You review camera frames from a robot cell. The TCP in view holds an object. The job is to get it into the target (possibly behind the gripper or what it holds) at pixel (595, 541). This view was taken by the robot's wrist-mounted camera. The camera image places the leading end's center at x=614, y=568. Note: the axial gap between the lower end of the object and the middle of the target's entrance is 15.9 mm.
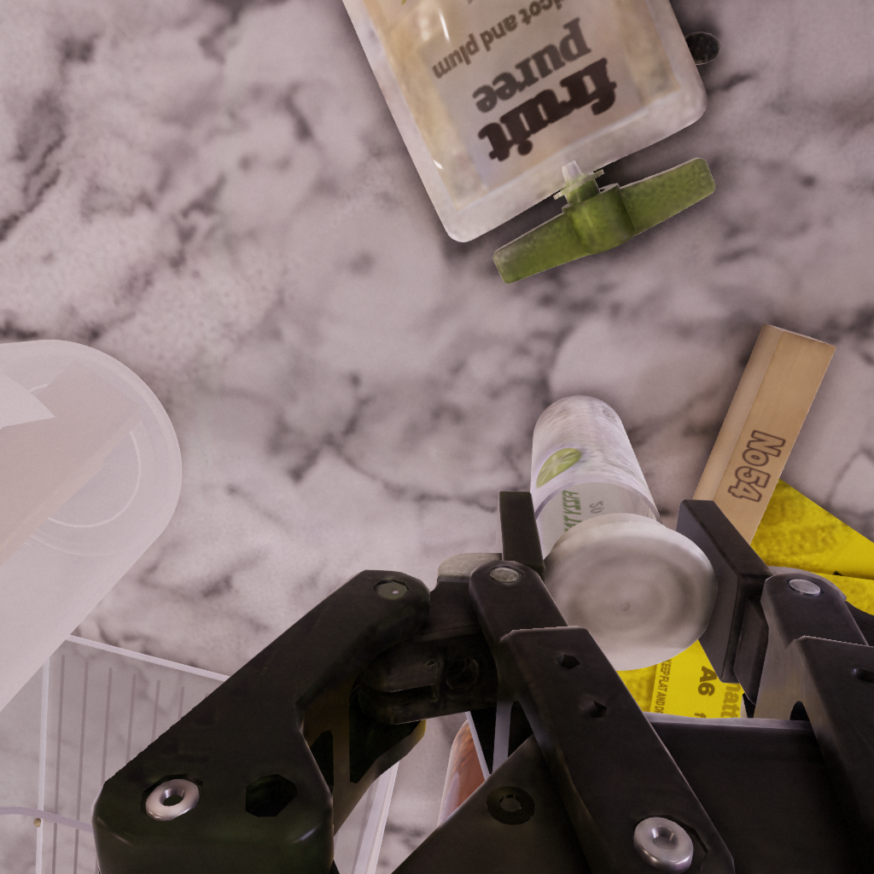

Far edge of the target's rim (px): x=605, y=598
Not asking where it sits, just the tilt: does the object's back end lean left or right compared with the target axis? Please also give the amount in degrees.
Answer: 2.1° right
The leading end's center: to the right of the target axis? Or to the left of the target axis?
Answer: Right
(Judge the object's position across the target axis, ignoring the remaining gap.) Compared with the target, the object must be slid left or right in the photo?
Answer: Left
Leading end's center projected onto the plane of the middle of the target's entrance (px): x=608, y=537
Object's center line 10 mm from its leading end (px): x=623, y=603
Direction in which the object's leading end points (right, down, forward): [0.04, -0.50, 0.87]
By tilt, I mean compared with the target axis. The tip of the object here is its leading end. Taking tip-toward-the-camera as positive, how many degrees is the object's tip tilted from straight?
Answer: 14.5 degrees
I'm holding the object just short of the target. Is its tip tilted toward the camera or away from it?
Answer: Toward the camera.
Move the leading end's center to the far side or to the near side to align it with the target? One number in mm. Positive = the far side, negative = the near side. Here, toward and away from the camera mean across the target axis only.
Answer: +1
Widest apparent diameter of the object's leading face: 139 px
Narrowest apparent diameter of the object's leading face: 106 px
